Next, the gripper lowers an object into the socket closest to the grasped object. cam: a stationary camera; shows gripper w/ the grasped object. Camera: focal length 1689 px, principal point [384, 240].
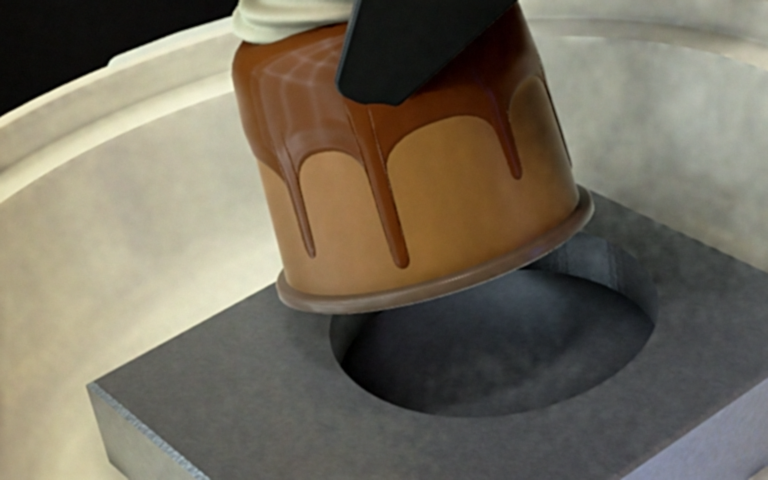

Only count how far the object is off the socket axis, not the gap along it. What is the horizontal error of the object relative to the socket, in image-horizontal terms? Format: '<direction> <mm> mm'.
left 9 mm
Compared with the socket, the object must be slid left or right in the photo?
Right
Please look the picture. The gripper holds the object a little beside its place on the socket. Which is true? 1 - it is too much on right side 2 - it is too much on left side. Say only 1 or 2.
2
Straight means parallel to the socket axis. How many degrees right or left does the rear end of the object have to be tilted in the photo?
7.7° right.
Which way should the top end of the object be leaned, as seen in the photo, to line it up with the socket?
Right
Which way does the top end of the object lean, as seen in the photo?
Left
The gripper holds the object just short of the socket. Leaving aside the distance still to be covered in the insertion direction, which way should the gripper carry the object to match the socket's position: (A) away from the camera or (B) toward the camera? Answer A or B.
B
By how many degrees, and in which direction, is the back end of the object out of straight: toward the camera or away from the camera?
17.1°, away from the camera
